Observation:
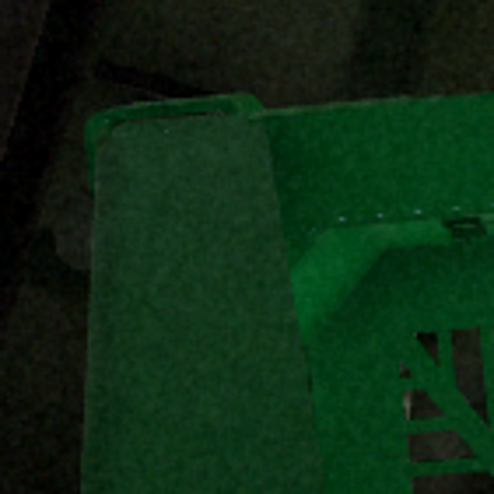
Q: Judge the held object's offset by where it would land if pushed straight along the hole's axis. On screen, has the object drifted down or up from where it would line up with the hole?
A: Up
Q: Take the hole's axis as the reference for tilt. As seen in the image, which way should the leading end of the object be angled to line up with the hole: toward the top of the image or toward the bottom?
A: bottom
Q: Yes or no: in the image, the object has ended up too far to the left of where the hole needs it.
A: No
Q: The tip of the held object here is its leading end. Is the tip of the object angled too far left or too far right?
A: Too far left
